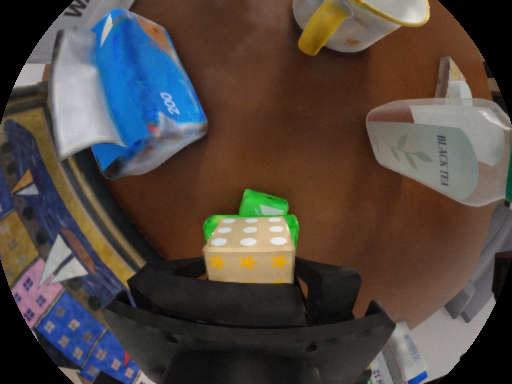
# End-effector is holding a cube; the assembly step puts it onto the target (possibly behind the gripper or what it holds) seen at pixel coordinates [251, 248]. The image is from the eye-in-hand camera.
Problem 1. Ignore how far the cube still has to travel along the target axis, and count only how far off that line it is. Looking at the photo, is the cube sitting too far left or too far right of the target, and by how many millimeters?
Too far right, 2 mm
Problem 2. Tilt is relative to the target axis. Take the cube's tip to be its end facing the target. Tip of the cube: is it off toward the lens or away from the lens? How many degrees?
Away from the lens, 8°
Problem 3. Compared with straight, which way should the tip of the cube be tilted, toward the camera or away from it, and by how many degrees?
Toward the camera, 8°
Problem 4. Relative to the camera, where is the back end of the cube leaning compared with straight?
Toward the camera
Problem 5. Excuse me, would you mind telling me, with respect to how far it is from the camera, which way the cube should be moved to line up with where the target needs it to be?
Farther from the camera
